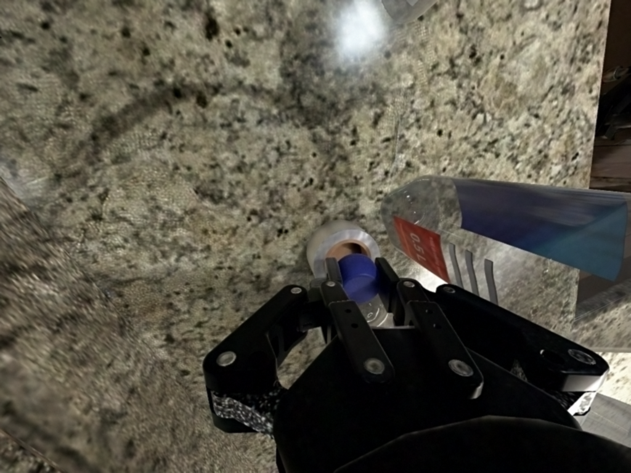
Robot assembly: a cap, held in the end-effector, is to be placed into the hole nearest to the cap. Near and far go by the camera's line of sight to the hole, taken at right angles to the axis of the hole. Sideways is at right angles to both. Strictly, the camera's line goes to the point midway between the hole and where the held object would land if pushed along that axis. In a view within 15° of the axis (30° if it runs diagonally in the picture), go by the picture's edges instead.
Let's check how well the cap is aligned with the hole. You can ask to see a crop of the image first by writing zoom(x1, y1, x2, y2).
zoom(300, 210, 400, 310)
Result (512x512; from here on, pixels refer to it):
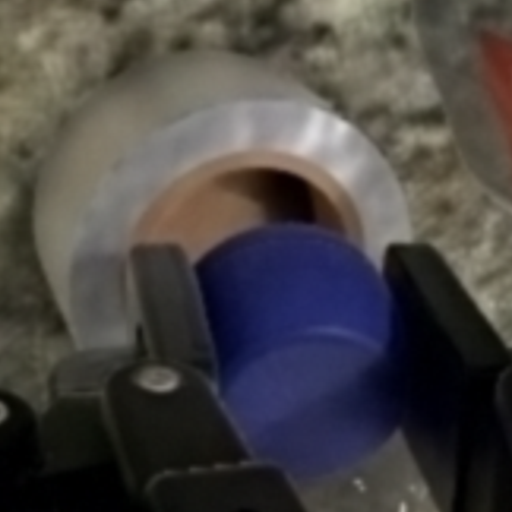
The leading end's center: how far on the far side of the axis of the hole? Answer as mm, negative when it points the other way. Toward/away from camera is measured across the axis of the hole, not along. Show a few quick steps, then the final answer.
Leading end at (275, 304), hole at (245, 272)
Gap along the axis ≈ 14.8 mm
Pushed straight in, it lands at (241, 261)
Its miss has a component of 10.5 px to the near side
Scale that way ≈ 5.49 px/mm
Offset = 10.5 / 5.49 = 1.9 mm
Answer: -1.9
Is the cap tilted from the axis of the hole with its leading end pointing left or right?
Right
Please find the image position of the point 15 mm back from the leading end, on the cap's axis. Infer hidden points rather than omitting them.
(296, 373)
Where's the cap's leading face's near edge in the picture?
(219, 236)
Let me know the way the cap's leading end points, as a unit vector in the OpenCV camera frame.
[-0.04, -0.50, 0.87]
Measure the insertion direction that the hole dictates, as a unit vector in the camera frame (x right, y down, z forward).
[-0.21, -0.31, 0.93]
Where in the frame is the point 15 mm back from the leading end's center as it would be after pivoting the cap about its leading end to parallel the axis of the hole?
(317, 354)
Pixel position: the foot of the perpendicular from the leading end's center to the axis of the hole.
(279, 315)
